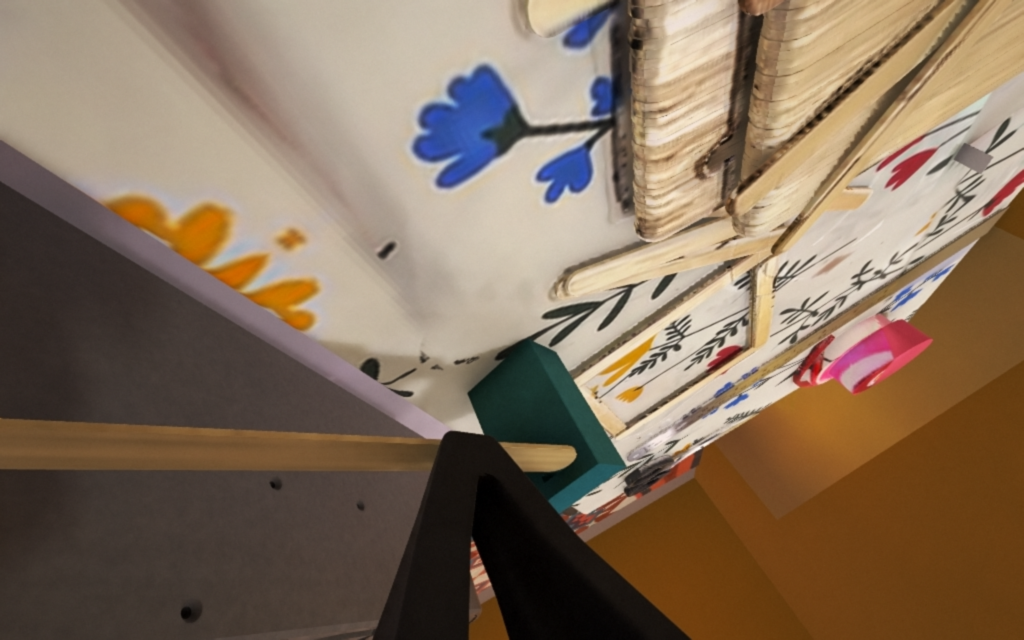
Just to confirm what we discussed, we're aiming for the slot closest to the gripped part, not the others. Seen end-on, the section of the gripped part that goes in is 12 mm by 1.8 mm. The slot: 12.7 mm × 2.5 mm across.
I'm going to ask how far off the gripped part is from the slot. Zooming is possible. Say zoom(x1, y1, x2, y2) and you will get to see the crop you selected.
zoom(480, 390, 650, 560)
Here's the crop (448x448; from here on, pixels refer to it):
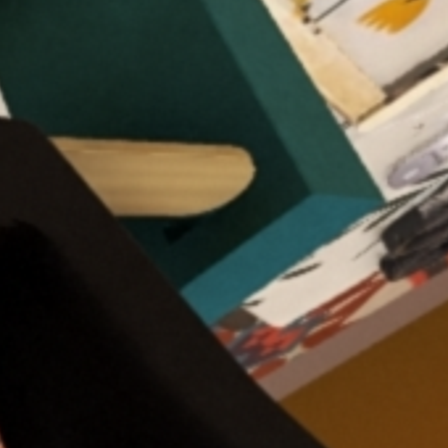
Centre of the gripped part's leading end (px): (243, 182)
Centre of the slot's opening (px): (201, 209)
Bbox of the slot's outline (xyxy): [161, 172, 243, 245]
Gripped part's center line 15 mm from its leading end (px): (143, 179)
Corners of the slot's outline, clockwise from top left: (161, 227), (233, 172), (243, 190), (169, 245)
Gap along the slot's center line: 2.0 mm
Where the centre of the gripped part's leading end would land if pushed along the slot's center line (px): (251, 182)
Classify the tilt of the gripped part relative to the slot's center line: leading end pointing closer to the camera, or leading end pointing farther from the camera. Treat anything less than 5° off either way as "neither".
Closer
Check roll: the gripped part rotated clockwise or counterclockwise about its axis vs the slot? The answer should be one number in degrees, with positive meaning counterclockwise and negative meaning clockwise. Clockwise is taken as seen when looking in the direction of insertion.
1
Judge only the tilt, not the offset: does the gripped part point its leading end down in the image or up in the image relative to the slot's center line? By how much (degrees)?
3° up
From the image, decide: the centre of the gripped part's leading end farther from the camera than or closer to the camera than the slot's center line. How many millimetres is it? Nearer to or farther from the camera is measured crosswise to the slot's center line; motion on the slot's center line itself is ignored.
7.0 mm closer
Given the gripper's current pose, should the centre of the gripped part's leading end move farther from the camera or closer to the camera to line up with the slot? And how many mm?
7.0 mm farther
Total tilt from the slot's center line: 20°
